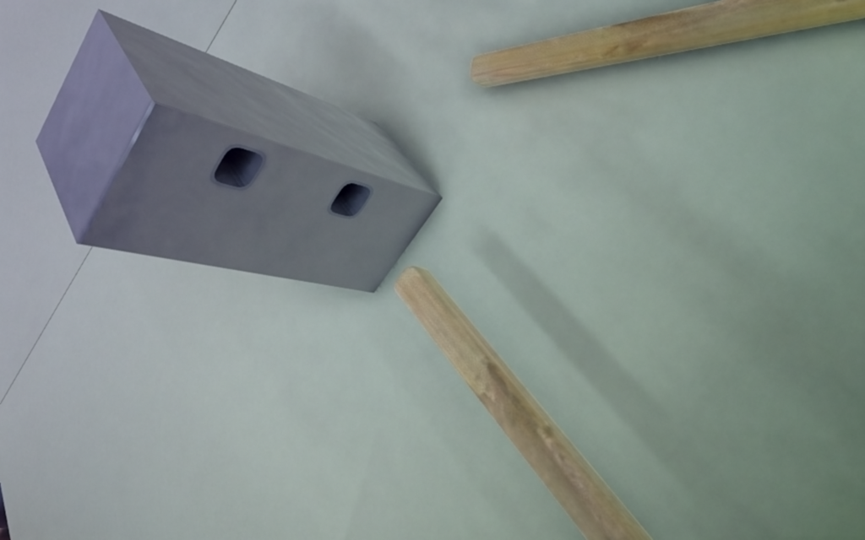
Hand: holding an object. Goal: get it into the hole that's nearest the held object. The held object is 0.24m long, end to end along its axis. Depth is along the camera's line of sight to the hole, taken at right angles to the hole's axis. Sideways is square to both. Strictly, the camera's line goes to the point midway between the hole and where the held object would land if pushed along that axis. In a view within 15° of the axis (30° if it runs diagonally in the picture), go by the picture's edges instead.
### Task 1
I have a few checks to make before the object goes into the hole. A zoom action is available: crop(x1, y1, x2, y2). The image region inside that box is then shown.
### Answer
crop(250, 100, 520, 370)
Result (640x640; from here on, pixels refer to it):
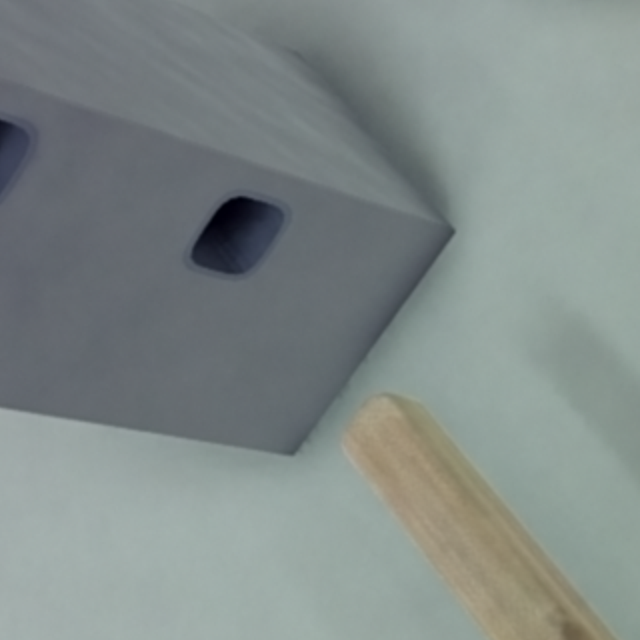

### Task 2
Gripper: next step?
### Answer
Shift the object 5 mm to the far side. Then push it straight in.

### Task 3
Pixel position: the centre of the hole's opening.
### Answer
(238, 236)

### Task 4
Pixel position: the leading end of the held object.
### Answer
(375, 416)

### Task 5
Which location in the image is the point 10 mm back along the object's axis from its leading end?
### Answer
(433, 489)

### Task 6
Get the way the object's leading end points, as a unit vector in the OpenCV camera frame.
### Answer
[-0.53, -0.64, 0.56]

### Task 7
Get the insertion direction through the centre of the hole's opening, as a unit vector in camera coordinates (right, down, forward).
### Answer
[-0.52, -0.65, 0.56]

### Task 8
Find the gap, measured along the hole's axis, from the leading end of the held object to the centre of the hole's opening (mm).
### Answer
32

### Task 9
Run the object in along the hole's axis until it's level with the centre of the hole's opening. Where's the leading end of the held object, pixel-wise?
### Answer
(218, 211)

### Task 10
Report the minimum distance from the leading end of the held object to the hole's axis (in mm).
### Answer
5
